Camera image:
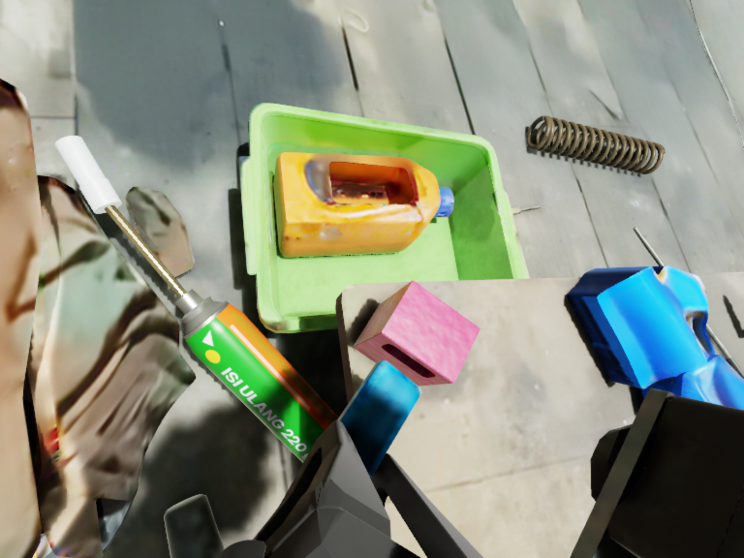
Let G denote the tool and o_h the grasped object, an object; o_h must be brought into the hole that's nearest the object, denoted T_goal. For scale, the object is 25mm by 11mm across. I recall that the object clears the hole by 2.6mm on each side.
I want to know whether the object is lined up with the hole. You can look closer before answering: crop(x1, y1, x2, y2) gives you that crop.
crop(270, 240, 480, 450)
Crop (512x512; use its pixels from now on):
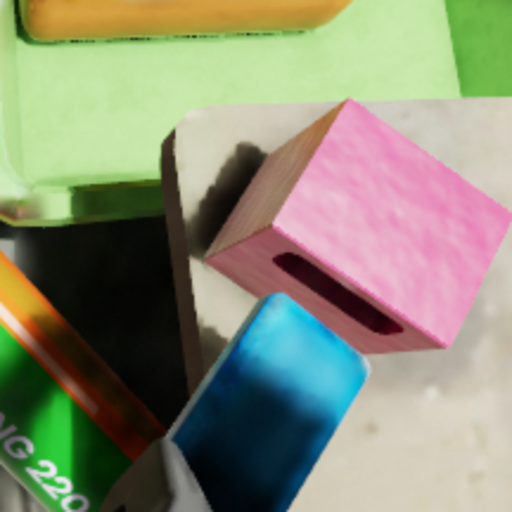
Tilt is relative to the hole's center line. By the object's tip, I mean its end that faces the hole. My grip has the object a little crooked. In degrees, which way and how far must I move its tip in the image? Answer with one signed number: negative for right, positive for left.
3.5°
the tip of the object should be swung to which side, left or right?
left
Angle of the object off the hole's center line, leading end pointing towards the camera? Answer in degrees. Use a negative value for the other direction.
-0.8
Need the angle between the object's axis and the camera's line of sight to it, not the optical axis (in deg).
75.4
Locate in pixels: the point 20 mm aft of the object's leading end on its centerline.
(263, 414)
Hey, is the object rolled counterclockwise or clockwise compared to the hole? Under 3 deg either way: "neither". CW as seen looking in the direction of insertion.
neither
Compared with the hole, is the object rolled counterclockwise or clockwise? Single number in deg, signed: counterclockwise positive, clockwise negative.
-0.6
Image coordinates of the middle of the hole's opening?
(336, 294)
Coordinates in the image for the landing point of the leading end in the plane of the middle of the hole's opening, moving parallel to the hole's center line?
(346, 277)
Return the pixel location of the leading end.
(319, 326)
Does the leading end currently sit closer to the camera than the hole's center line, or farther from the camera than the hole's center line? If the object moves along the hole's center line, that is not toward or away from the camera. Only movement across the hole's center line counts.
Closer
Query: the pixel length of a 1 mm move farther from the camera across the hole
1.3
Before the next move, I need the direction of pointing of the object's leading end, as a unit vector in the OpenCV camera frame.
[0.56, -0.73, 0.40]
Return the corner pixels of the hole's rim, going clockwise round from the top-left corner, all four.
(267, 259), (291, 249), (410, 331), (378, 335)
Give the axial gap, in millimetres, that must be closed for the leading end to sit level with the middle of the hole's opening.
11 mm
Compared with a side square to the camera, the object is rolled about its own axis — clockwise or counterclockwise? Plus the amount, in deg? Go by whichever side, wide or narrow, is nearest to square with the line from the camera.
15.9 deg clockwise
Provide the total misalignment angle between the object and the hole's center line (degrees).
3.6
